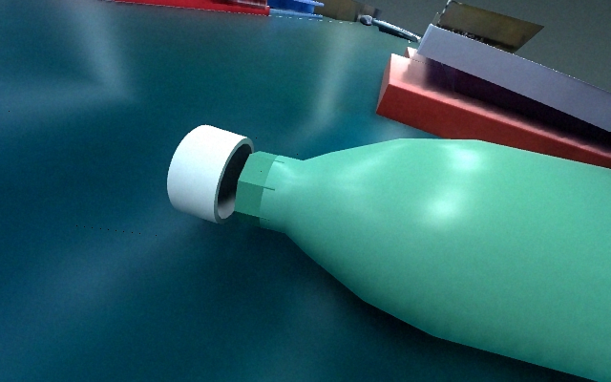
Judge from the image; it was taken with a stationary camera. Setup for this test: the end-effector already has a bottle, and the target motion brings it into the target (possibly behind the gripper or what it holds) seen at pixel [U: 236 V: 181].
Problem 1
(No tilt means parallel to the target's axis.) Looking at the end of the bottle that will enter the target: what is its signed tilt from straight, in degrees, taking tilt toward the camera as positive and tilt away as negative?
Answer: -3°
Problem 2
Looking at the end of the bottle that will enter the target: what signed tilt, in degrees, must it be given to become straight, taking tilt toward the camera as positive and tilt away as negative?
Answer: 3°
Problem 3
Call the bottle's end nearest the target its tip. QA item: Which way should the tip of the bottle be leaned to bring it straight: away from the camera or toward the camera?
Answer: The tip should be leaned 3° toward the camera.
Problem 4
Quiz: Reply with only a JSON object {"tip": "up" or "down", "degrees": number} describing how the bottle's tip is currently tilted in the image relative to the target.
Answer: {"tip": "down", "degrees": 4}
